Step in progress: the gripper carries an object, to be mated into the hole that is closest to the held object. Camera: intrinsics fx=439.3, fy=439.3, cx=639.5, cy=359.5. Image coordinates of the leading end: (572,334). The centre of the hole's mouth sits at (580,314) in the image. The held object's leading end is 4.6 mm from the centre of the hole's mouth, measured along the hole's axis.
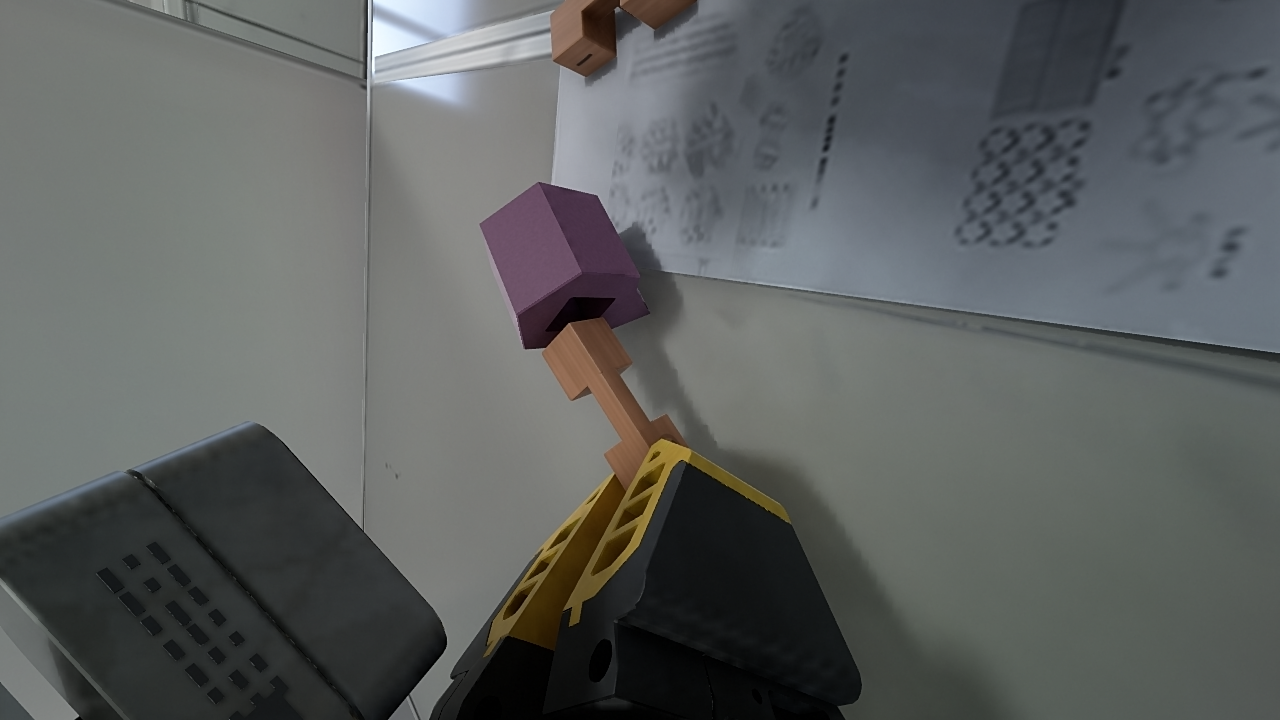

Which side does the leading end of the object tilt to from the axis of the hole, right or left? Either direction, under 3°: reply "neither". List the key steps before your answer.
Leading end at (572,334)
30 mm back along its center line: (617,404)
If it were straight, that would be at (605,408)
The difference has a component of 12.1 px right
At about 2.97 px/mm, that's 12.1 / 2.97 = 4.1 mm
Its back end leans asin(4.1 / 30) = 8° that way, so its leading end points left
So: Left

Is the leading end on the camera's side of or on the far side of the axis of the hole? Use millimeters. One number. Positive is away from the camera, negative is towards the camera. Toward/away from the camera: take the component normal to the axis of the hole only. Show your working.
Leading end at (572,334), hole at (580,314)
Gap along the axis ≈ 4.6 mm
Pushed straight in, it lands at (567,323)
Its miss has a component of 2.9 px away from the camera
Scale that way ≈ 1.29 px/mm
Offset = 2.9 / 1.29 = 2.2 mm
So: +2.2

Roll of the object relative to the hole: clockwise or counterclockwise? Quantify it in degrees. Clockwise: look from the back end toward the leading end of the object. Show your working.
Across its leading end, its midline runs from (558,348) to (587,318)
Matched to the hole, that would run from (560,348) to (585,319)
So it's rolled about 6° clockwise
So: 6° clockwise

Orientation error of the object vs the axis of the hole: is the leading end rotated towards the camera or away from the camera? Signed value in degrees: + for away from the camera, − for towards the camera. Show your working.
Leading end at (572,334)
30 mm back along its center line: (617,404)
If it were straight, that would be at (605,408)
The difference has a component of 2.9 px away from the camera
At about 0.76 px/mm, that's 2.9 / 0.76 = 3.8 mm
Its back end leans asin(3.8 / 30) = 7° that way, so its leading end points towards the camera
So: -7
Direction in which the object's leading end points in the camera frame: [-0.54, -0.82, 0.18]
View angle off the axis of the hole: 63°
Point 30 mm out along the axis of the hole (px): (614,388)
